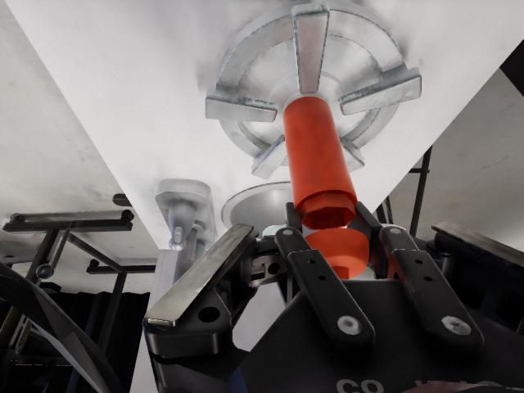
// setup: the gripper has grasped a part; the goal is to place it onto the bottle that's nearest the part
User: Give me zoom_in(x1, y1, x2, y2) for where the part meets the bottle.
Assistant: zoom_in(280, 180, 390, 290)
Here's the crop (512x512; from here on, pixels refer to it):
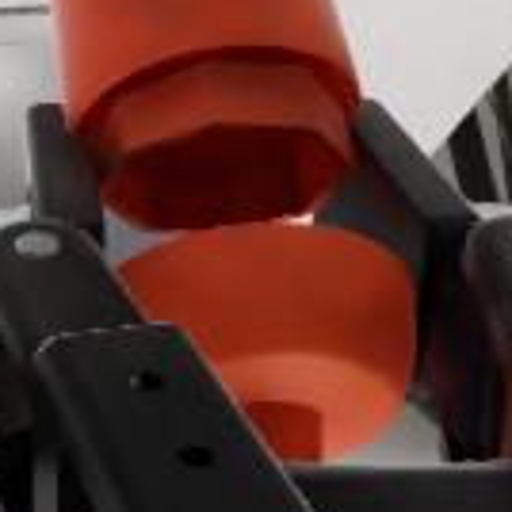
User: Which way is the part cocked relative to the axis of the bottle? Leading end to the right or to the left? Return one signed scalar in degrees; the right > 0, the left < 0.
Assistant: -1
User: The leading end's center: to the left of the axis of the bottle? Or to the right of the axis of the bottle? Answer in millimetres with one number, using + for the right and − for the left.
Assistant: 0.0
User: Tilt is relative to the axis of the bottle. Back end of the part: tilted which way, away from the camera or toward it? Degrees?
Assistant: Toward the camera, 7°
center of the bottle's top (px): (223, 184)
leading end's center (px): (242, 309)
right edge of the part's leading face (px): (412, 290)
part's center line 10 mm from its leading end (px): (256, 394)
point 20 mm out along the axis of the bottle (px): (248, 349)
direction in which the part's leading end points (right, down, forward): [0.02, -0.77, 0.64]
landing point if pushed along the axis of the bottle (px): (223, 183)
